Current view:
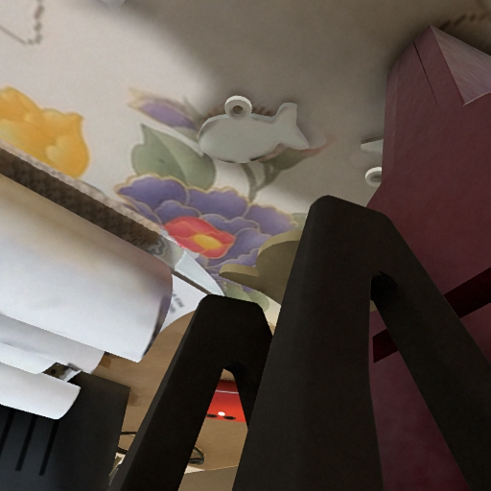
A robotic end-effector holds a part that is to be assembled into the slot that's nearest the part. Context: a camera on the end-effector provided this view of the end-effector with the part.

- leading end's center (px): (372, 307)
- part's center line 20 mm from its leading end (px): (298, 269)
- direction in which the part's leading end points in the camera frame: [0.83, 0.42, 0.36]
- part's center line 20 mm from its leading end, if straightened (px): (289, 281)
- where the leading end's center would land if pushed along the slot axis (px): (416, 321)

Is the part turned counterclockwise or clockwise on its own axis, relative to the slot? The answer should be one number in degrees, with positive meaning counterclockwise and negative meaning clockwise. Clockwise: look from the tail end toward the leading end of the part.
-13

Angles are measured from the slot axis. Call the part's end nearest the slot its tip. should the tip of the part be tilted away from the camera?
no

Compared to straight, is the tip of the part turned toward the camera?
No

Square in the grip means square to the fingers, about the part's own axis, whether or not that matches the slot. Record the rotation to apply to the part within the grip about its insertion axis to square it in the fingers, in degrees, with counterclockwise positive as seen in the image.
+13°

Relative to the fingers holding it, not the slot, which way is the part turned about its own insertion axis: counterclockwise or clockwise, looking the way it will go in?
Clockwise

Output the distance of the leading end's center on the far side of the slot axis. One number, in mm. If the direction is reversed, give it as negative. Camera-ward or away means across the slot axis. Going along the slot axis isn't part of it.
6.1

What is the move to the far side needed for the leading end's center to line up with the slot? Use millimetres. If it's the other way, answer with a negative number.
-6.1

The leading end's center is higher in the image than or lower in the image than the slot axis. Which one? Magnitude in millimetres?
2.8 mm lower

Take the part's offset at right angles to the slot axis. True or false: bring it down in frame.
False
